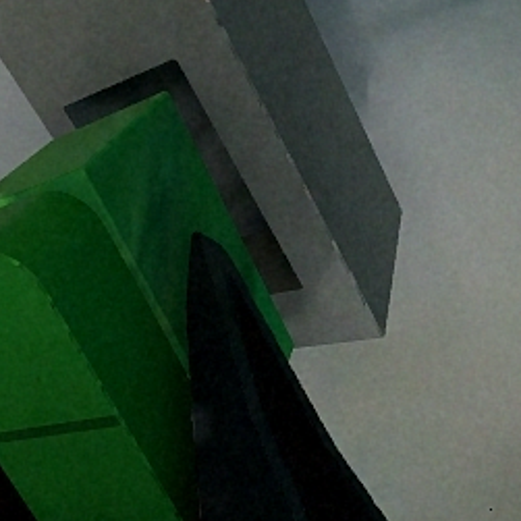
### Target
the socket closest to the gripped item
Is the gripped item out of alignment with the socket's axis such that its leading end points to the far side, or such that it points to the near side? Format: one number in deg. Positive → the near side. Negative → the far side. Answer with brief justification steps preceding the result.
If it were straight, the gripped item would be seen about 44° from end-on
It's seen about 36° from end-on
Its tail end leans 44 - 36 = 8° to the near side, so its leading end points to the far side
Final answer: -8
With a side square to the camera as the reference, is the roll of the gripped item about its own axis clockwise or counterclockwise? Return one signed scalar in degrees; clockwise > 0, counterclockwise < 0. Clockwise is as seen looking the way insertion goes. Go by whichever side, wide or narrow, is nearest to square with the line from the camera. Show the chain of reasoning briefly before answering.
Across its leading end, its midline runs from (105, 116) to (232, 357)
Square to the camera, that would run from (55, 164) to (293, 325)
So it's rolled about 34° clockwise
Final answer: 34
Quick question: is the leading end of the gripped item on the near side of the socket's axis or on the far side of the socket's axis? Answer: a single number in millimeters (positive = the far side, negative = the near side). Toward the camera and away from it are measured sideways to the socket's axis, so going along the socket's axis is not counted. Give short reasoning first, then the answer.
Leading end at (172, 243), socket at (184, 199)
Gap along the axis ≈ 14.9 mm
Pushed straight in, it lands at (193, 204)
Its miss has a component of 0.2 px to the far side
Scale that way ≈ 3.28 px/mm
Offset = 0.2 / 3.28 = 0.1 mm
Final answer: 0.1
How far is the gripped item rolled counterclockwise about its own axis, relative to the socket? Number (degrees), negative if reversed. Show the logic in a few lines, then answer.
Across its leading end, its midline runs from (105, 116) to (232, 357)
Matched to the socket, that would run from (106, 116) to (231, 357)
So it's rolled about 0°
Final answer: 0
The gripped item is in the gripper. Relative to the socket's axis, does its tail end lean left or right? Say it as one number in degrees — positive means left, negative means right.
3
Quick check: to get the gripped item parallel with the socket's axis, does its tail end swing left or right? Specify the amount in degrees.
right, 3°
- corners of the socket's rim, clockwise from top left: (61, 107), (175, 57), (304, 288), (191, 308)
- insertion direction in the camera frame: [0.37, -0.56, 0.74]
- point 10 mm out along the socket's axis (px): (170, 224)
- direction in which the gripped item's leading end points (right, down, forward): [0.37, -0.43, 0.82]
